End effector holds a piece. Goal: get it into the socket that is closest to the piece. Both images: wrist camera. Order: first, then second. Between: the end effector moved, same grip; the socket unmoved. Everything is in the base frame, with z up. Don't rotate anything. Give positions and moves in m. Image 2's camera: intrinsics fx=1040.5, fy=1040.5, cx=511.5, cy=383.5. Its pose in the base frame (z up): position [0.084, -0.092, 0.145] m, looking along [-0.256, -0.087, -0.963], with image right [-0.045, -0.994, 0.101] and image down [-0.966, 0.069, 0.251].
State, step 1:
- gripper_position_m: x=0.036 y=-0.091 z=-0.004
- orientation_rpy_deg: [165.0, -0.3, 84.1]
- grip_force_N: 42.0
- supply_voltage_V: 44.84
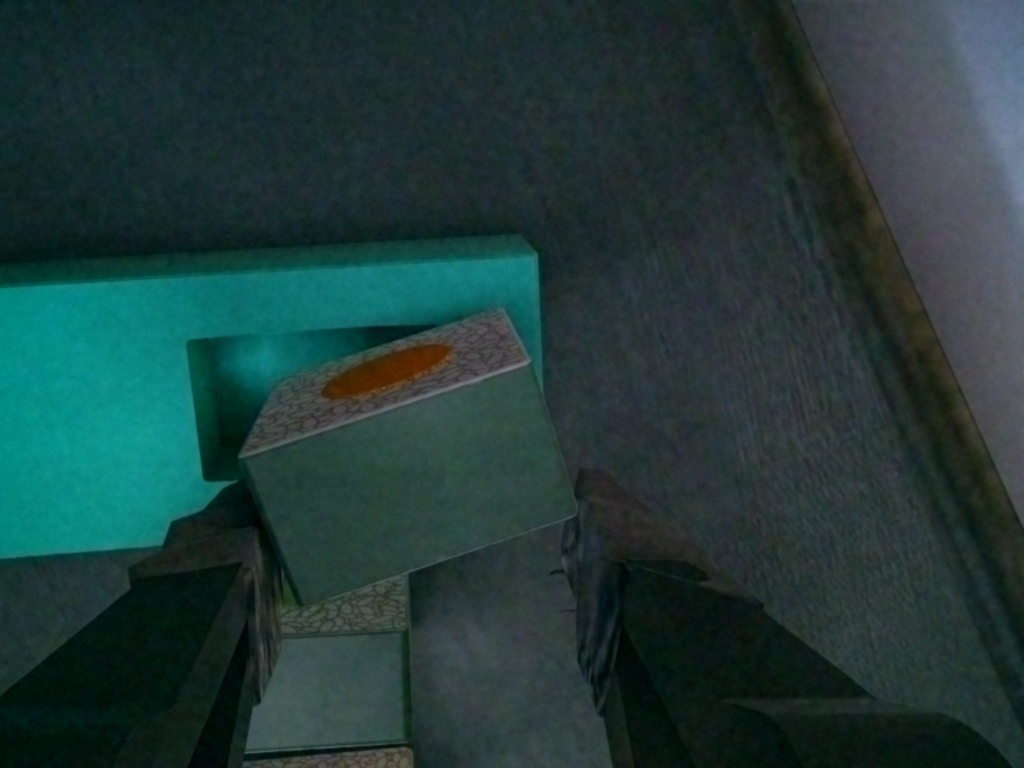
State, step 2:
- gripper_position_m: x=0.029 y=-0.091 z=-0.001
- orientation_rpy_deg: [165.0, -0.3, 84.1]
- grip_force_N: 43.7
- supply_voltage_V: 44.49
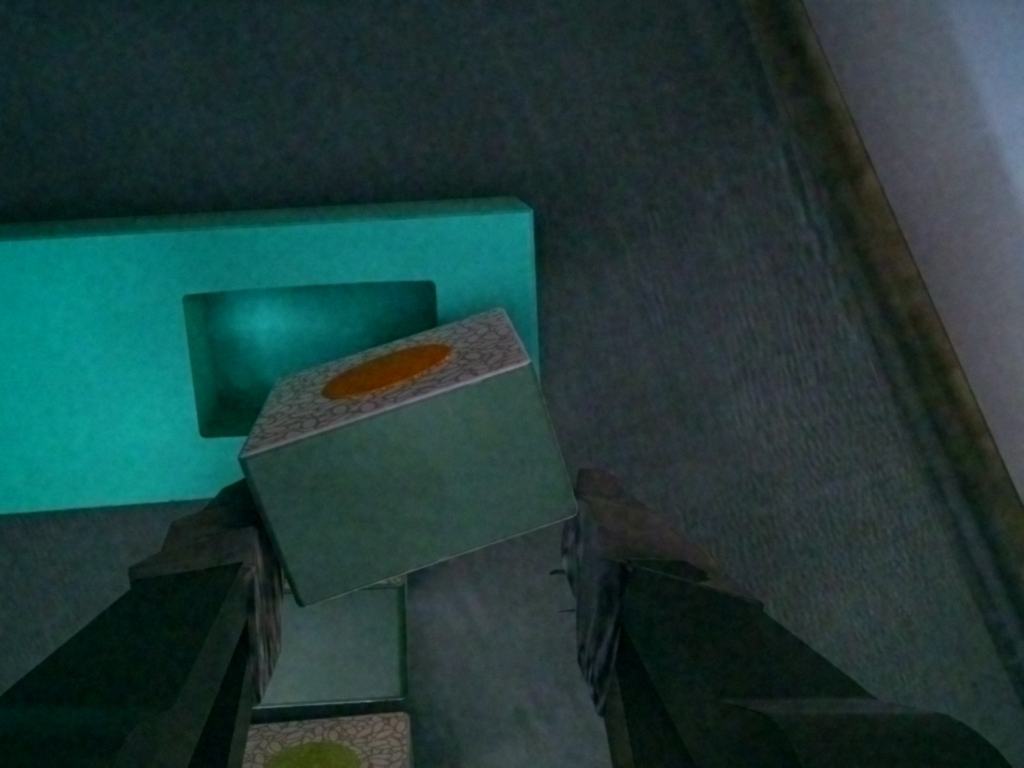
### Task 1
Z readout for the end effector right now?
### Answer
-0.001 m
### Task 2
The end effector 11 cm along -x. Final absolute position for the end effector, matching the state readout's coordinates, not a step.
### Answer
x=-0.081 y=-0.091 z=-0.001
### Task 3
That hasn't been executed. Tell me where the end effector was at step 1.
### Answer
x=0.036 y=-0.091 z=-0.004
